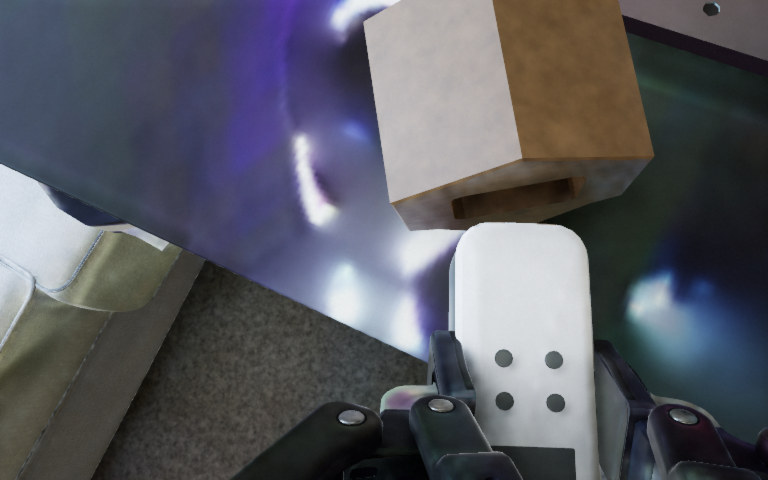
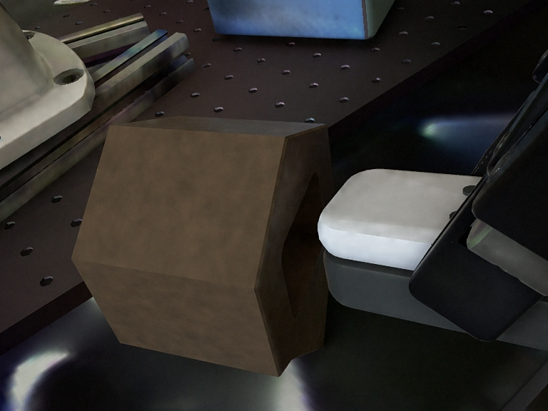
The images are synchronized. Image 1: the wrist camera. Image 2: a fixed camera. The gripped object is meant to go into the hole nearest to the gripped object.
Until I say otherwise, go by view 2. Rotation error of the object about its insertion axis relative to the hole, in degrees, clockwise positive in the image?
+9
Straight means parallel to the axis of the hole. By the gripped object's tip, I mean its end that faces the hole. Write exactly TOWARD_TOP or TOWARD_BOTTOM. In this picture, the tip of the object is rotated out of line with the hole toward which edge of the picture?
TOWARD_TOP
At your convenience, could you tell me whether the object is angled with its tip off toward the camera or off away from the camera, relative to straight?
Away
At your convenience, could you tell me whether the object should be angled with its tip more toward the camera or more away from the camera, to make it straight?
Toward
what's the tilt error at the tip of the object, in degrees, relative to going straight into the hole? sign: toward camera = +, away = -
-11°
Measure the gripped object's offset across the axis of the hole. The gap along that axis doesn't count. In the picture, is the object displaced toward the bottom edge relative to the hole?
No
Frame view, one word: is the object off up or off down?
up
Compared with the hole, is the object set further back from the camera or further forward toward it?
Further forward
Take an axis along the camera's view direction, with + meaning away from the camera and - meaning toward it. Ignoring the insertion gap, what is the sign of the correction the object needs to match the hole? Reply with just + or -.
+
